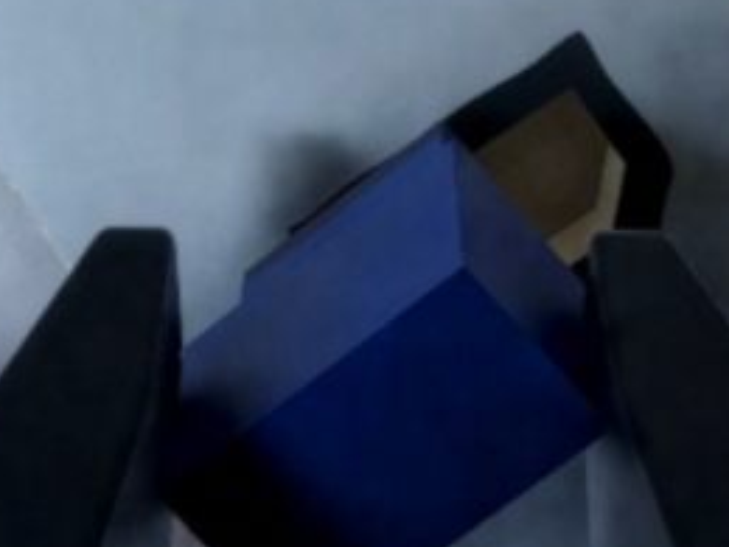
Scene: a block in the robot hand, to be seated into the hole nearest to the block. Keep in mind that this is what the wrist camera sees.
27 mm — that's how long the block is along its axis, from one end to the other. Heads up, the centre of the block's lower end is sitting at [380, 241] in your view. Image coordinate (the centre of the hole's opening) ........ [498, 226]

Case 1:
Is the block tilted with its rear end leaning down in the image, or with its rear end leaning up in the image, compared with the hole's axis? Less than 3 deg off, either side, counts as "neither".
down
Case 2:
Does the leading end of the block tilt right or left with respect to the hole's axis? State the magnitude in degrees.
1 deg left
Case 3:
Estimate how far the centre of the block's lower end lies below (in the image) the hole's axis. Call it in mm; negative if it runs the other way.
0.2
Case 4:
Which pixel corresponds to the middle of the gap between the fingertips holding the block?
[346, 291]
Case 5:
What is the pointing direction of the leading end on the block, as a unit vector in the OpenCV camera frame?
[0.05, -0.28, 0.96]
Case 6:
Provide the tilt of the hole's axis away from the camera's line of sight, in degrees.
11
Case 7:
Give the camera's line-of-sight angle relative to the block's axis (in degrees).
25
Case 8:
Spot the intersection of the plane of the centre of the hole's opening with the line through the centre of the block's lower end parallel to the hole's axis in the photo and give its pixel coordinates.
[381, 227]
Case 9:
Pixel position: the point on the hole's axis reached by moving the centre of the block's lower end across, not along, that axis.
[501, 240]
